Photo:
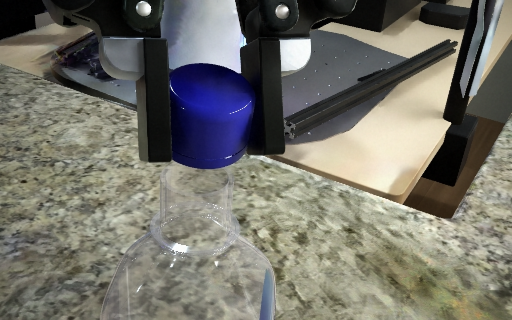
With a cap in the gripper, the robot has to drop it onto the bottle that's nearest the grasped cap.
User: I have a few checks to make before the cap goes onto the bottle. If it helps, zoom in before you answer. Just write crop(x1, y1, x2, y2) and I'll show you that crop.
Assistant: crop(110, 40, 300, 230)
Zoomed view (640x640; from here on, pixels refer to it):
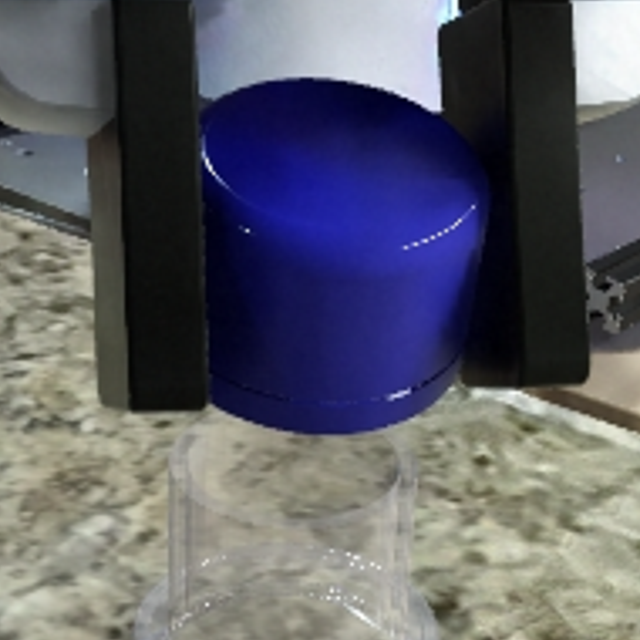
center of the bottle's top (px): (294, 461)
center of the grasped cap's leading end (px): (310, 333)
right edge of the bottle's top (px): (419, 466)
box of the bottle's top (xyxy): [169, 401, 418, 528]
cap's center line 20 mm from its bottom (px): (332, 170)
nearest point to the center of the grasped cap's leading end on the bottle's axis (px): (298, 354)
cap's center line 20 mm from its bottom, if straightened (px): (319, 149)
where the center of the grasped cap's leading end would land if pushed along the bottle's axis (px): (305, 438)
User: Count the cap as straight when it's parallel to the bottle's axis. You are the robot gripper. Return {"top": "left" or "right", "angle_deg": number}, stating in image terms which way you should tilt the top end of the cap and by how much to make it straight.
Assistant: {"top": "left", "angle_deg": 4}
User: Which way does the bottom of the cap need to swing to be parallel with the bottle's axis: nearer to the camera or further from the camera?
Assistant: nearer
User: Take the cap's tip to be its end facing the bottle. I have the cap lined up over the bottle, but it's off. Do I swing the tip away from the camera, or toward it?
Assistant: Toward the camera.
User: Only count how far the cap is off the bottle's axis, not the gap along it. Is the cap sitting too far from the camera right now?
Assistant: Yes
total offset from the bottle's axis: 5 mm
